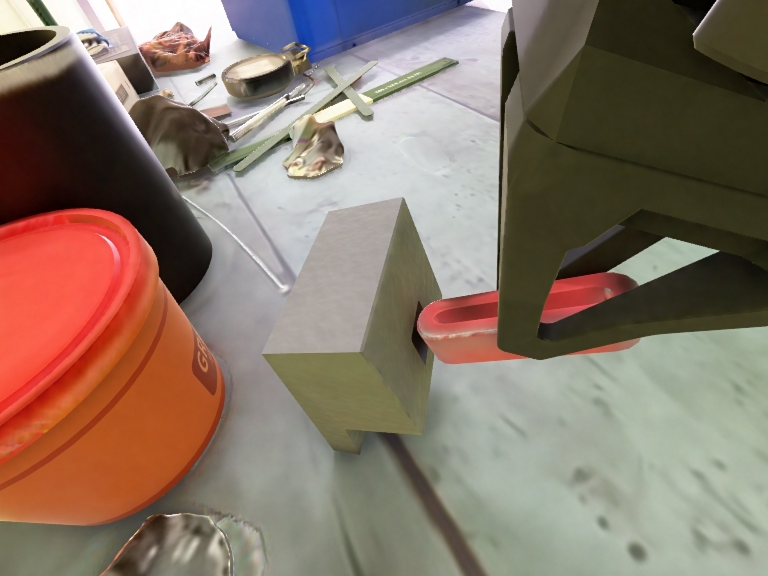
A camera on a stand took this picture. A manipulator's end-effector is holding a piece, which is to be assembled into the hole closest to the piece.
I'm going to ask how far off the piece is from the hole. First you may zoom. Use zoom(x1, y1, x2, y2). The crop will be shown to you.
zoom(320, 170, 610, 460)
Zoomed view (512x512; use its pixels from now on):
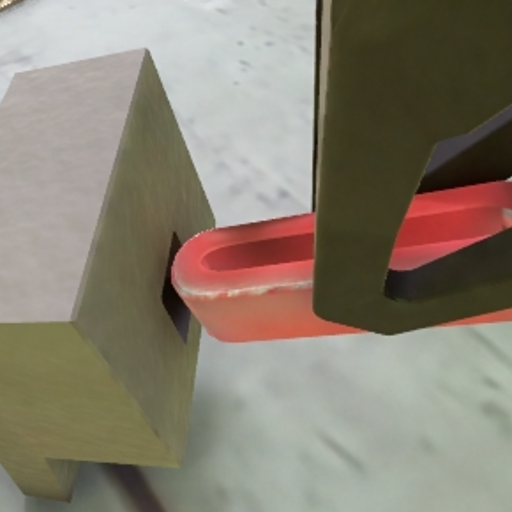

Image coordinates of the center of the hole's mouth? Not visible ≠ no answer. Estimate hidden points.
[180, 287]

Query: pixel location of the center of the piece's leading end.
[186, 289]

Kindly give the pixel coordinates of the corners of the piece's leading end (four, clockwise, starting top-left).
[172, 246], [203, 290], [199, 330], [166, 287]

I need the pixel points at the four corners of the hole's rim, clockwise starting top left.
[173, 228], [196, 276], [186, 346], [160, 300]

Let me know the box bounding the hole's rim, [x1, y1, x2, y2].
[160, 228, 196, 346]

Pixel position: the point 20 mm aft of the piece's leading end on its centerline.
[282, 277]

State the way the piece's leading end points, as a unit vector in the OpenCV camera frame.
[-0.87, 0.17, 0.47]

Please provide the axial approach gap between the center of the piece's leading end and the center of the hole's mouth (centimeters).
0.27

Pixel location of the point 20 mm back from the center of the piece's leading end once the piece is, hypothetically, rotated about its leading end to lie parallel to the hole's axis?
[285, 285]

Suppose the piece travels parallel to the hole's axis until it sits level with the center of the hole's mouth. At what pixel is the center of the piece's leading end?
[173, 289]

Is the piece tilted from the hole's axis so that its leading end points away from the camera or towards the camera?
Away

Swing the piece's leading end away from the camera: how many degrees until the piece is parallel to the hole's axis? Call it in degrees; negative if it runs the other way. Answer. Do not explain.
-5

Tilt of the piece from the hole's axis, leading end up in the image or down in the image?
Down

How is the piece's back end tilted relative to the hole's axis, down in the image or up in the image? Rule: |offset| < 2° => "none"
Up

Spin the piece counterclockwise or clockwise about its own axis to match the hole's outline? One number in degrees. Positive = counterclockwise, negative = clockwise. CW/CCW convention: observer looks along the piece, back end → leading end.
-1

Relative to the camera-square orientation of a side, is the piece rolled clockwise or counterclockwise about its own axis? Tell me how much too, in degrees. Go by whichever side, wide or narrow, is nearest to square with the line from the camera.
35° clockwise

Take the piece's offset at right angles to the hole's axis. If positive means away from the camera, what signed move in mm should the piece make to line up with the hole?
+4.3 mm

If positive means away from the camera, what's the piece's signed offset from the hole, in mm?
-4.3 mm
